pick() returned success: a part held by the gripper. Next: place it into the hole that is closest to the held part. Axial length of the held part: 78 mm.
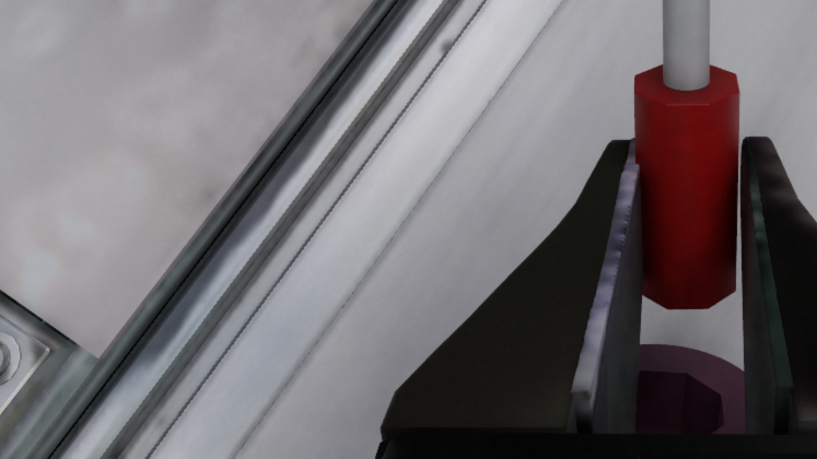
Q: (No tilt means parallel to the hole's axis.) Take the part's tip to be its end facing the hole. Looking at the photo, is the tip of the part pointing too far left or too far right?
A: It's pointing too far right.
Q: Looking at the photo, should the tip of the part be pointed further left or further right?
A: It should be pointed further left.
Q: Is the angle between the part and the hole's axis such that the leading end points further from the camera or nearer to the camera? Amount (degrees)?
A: 4 degrees further
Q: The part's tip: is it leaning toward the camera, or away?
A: away
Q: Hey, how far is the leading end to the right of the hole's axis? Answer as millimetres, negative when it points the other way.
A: 1.9
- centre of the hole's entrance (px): (664, 406)
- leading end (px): (686, 281)
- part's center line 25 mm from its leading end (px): (686, 163)
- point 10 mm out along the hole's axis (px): (668, 362)
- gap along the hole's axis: 28.0 mm
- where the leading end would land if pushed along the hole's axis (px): (673, 407)
